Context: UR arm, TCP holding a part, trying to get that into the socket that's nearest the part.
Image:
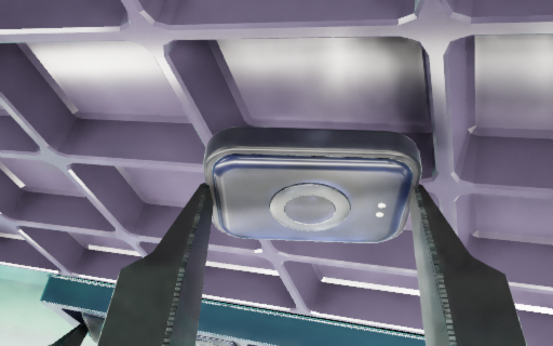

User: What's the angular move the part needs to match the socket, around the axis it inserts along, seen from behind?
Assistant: 15 degrees counterclockwise
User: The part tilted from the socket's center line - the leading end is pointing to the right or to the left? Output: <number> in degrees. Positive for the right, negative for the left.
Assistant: -12
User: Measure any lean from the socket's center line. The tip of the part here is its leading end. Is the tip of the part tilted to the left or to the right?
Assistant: The tip is tilted to the left.
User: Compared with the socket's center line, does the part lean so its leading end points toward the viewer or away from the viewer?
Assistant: away
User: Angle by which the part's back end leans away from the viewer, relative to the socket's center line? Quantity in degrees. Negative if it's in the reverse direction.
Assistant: -7
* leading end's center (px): [310, 176]
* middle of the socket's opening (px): [305, 116]
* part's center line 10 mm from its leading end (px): [309, 208]
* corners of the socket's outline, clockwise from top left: [156, 41], [425, 37], [438, 184], [227, 168]
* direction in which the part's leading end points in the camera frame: [0.04, -0.78, 0.62]
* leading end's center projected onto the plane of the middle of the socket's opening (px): [325, 121]
